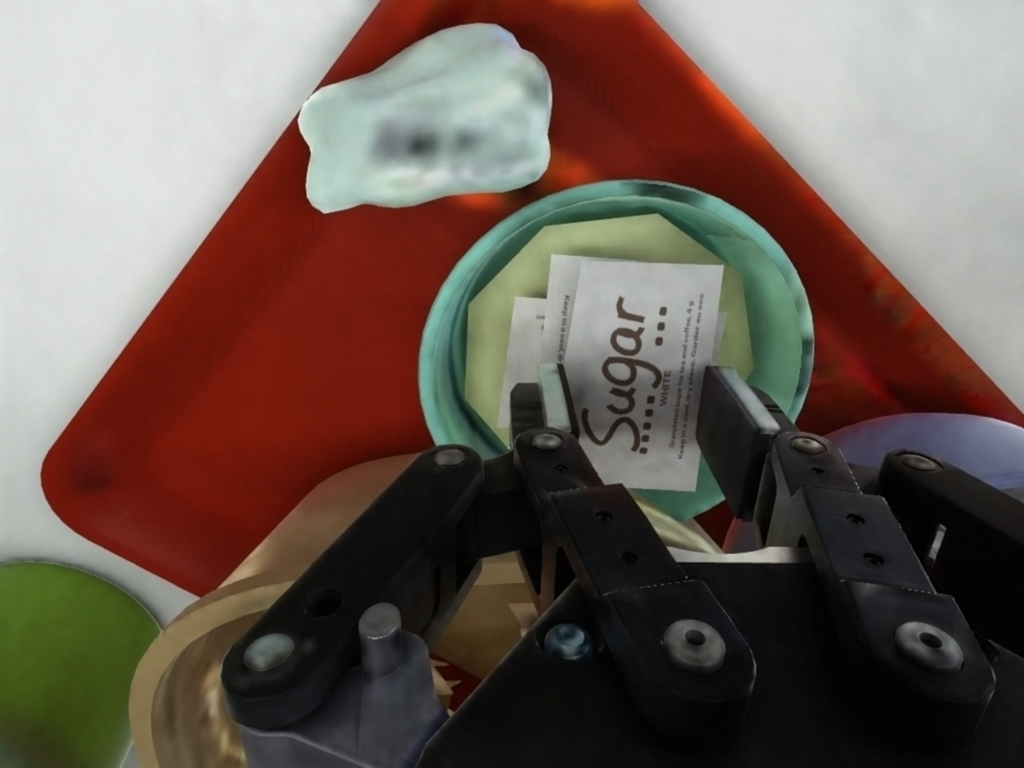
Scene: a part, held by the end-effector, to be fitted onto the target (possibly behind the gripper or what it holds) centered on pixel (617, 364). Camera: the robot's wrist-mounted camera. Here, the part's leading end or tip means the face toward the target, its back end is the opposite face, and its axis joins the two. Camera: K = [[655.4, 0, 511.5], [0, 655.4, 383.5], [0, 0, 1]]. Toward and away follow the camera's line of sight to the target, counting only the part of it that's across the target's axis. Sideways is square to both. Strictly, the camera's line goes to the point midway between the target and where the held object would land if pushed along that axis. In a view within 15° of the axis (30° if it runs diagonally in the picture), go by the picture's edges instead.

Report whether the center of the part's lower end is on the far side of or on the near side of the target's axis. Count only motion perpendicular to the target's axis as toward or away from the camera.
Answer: Near side

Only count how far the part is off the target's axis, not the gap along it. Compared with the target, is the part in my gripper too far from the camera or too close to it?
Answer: It's too close to the camera.

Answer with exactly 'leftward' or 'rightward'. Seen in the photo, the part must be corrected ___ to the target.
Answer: leftward
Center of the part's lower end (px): (634, 385)
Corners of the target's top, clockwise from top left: (568, 282), (686, 286), (660, 436), (555, 434)
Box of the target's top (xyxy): [555, 282, 686, 436]
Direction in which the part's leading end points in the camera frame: [-0.02, -0.46, 0.89]
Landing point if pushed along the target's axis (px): (622, 356)
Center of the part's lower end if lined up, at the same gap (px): (628, 393)
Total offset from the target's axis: 0.26 cm
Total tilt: 1°
